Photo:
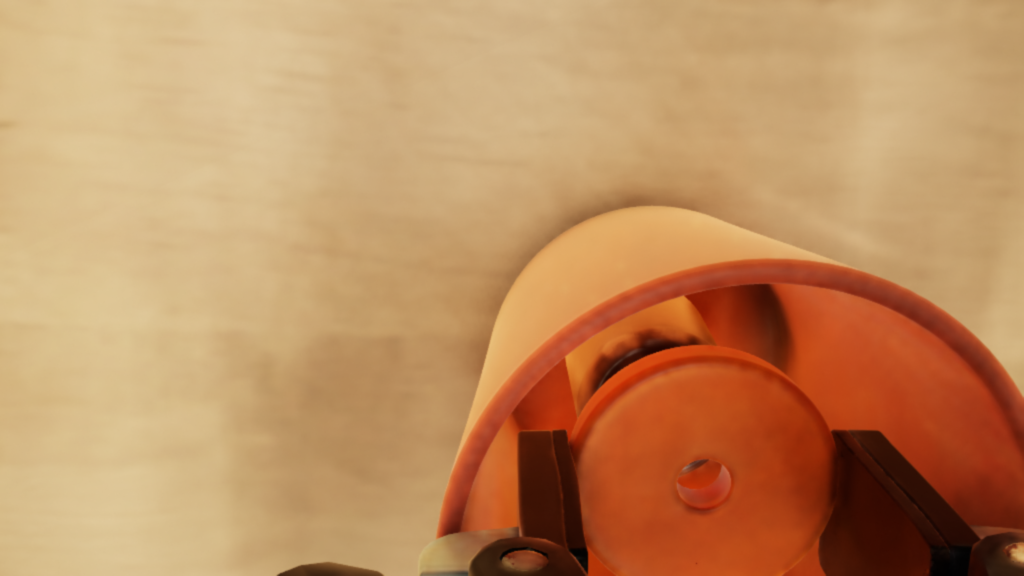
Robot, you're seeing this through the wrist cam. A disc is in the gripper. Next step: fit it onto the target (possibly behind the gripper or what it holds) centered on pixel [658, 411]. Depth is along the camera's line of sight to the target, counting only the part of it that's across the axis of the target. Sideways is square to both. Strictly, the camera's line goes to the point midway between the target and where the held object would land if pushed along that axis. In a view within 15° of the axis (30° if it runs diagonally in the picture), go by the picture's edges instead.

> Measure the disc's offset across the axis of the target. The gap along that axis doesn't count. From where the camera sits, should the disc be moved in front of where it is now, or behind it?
behind
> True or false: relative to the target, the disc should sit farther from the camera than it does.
True
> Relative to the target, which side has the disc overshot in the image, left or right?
Right
